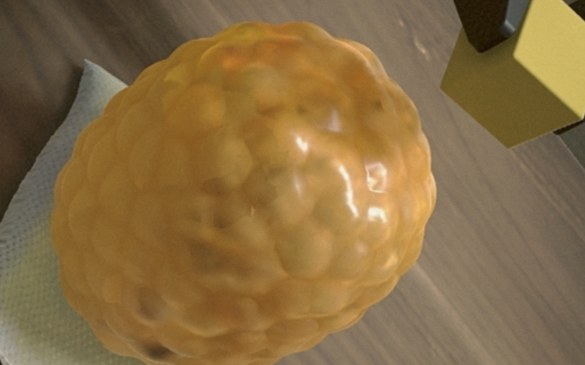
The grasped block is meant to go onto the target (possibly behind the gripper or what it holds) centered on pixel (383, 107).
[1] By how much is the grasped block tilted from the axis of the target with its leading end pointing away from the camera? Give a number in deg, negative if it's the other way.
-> 6.8
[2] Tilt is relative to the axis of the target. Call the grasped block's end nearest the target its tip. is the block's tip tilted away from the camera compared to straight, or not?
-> yes
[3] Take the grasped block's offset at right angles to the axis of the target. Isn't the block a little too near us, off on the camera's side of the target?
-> No
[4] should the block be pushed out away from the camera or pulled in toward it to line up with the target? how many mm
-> pulled in toward the camera, 6 mm
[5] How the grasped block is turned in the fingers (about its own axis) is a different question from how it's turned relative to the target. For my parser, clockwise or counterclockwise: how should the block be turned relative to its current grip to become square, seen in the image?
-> clockwise
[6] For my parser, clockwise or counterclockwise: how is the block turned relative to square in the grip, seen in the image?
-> counterclockwise
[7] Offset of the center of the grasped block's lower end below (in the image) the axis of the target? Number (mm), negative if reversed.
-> 6
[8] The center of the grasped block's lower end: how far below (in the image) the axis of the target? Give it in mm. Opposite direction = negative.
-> 6
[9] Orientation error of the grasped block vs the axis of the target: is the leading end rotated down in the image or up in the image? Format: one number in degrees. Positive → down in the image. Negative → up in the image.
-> -3.3
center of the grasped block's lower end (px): (486, 81)
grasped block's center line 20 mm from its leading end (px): (547, 54)
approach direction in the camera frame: [-0.66, 0.36, 0.65]
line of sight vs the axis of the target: 53.6°
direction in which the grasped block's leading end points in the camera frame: [-0.62, 0.27, 0.74]
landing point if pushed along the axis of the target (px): (408, 123)
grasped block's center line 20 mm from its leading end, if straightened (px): (550, 47)
